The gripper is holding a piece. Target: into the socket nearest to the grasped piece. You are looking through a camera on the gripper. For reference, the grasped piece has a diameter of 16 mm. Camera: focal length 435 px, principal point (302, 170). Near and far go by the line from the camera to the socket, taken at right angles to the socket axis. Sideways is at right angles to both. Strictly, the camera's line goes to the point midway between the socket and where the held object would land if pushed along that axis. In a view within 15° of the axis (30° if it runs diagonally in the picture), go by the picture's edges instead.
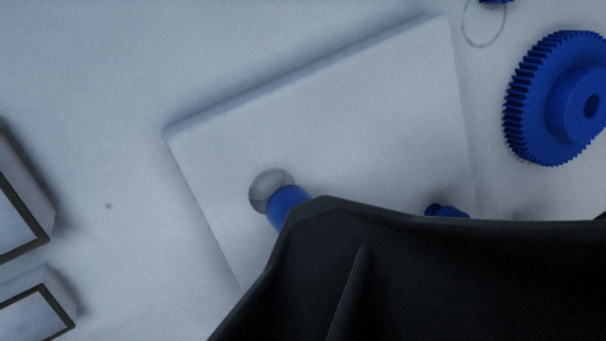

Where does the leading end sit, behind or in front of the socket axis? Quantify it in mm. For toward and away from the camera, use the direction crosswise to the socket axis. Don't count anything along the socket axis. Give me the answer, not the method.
Behind, 3.6 mm

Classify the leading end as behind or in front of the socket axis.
Behind

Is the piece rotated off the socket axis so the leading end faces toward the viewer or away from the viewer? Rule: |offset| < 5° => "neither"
neither

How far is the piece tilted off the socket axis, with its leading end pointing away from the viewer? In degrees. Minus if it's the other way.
3.1

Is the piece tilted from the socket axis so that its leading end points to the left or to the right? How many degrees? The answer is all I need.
Right, 0.4°

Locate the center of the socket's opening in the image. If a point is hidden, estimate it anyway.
(272, 192)

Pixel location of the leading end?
(288, 207)

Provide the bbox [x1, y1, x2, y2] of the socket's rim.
[248, 168, 295, 215]

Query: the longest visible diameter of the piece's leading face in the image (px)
49 px

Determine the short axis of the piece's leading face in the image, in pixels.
43 px

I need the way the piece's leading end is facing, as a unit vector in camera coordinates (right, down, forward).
[-0.37, -0.28, 0.89]

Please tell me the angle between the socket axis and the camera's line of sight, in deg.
29.7°

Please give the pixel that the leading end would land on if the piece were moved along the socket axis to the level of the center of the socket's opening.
(279, 198)

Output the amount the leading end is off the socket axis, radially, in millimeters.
3.6 mm
